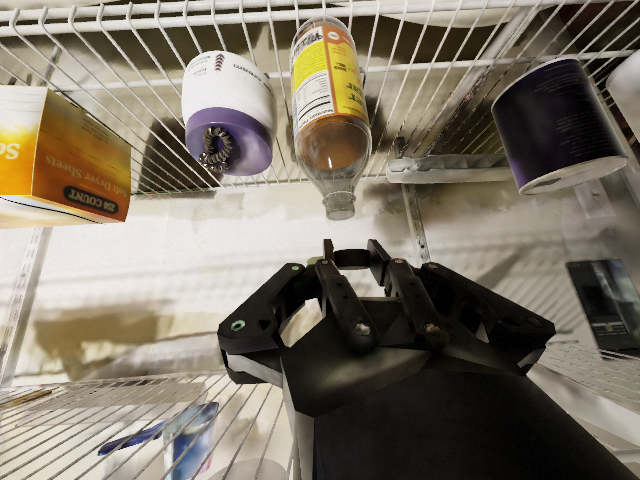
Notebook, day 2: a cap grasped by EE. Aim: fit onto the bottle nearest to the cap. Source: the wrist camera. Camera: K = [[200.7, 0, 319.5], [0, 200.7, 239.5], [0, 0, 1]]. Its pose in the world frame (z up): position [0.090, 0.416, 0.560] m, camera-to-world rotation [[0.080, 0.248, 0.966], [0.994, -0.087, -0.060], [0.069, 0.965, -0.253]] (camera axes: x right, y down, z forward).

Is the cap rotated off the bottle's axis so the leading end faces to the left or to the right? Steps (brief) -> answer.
Leading end at (351, 252)
10 mm back along its center line: (351, 264)
If it were straight, that would be at (352, 264)
The difference has a component of 0.7 px to the left
At about 1.28 px/mm, that's 0.7 / 1.28 = 0.5 mm
Its back end leans asin(0.5 / 10) = 3° that way, so its leading end points to the right
Final answer: Right
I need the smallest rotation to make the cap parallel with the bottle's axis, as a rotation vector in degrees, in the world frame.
[-3, 0, 0]
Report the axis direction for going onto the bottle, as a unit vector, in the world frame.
[0.00, 0.00, -1.00]
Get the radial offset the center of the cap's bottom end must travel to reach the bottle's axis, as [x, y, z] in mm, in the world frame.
[-1.2, -5.6, 0.0]
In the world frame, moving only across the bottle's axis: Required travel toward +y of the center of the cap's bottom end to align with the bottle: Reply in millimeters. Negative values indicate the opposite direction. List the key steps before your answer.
Move to the right ≈ -5.5 mm, along [-0.07, 1.00, 0.00]
Move further from the camera ≈ -1.6 mm, along [1.00, 0.07, 0.00]
y: -5.5 × 1.0 + -1.6 × 0.07 = -5.6 mm
Final answer: -5.6
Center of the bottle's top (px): (340, 216)
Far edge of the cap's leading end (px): (351, 255)
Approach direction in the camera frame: [-0.07, -0.96, 0.25]
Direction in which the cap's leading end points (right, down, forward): [-0.01, -0.97, 0.25]
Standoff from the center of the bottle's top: 31.2 mm
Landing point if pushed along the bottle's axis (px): (347, 216)
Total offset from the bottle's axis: 5.7 mm
